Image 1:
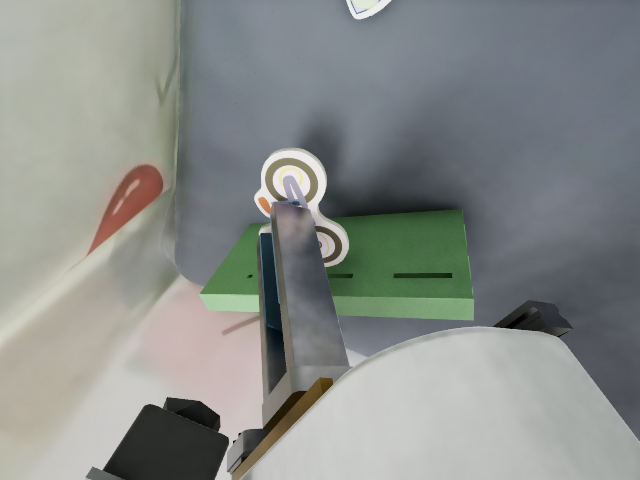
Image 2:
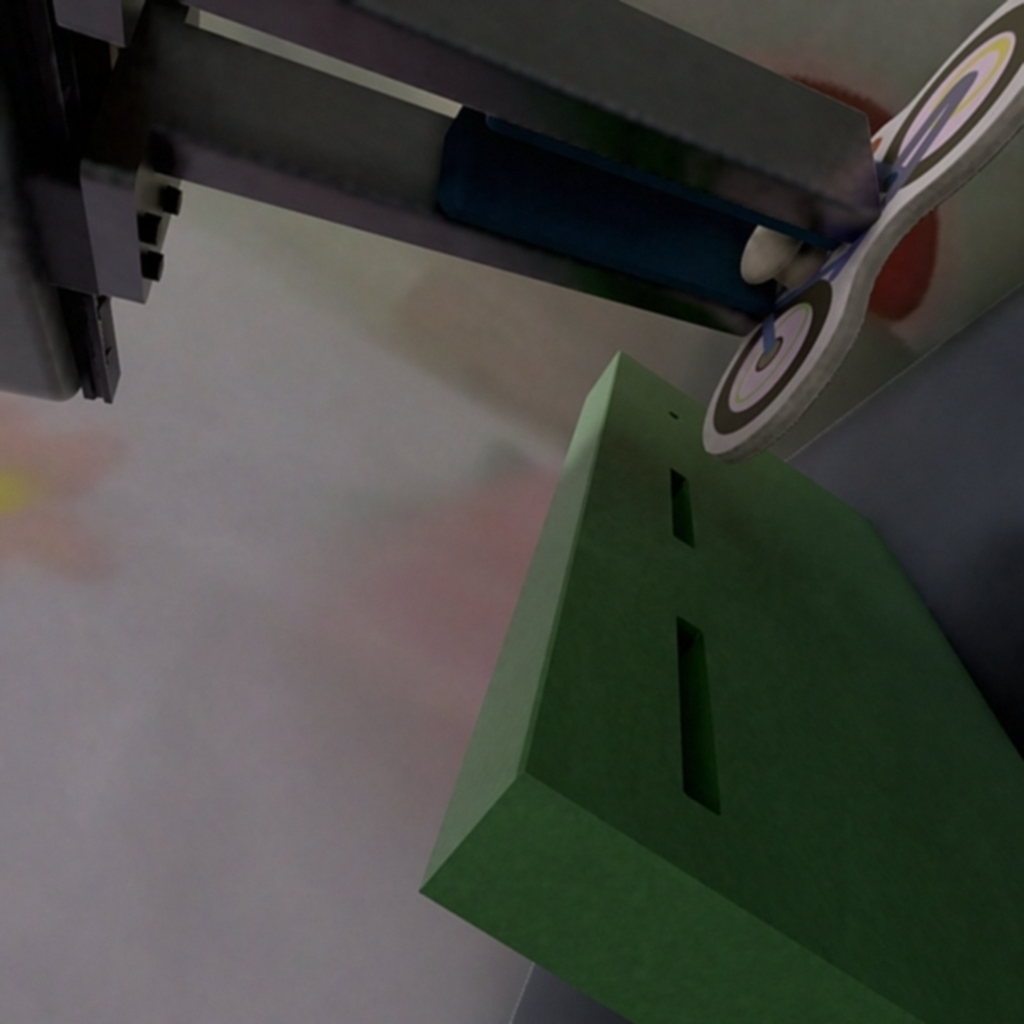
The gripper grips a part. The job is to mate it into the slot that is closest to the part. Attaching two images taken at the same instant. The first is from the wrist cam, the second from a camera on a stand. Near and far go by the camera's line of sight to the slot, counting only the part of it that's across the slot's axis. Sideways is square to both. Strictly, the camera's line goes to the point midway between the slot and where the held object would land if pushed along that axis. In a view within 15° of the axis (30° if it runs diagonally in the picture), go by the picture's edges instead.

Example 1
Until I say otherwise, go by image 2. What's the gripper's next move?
Twist the part 5.8° clockwise, as seen from its back end. Shift the part 0.14 cm right and 0.32 cm farther from the camera. Then push it straight in.
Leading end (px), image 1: (327, 265)
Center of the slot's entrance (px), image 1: (327, 275)
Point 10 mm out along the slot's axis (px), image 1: (324, 263)
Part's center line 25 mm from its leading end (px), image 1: (315, 229)
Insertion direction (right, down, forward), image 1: [0.24, 0.80, 0.56]
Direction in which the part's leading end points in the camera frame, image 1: [0.26, 0.79, 0.56]
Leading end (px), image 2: (711, 452)
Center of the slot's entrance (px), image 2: (681, 504)
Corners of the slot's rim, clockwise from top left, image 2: (670, 467), (688, 479), (695, 550), (673, 535)
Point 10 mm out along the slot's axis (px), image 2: (720, 456)
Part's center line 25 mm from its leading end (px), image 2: (820, 311)
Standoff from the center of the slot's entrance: 1.03 cm
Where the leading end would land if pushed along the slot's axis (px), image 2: (670, 503)
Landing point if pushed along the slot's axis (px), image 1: (331, 278)
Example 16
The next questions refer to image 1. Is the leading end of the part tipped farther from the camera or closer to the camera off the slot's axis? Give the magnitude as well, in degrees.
0.4° farther
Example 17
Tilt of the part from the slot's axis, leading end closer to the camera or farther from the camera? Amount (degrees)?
0.4° farther
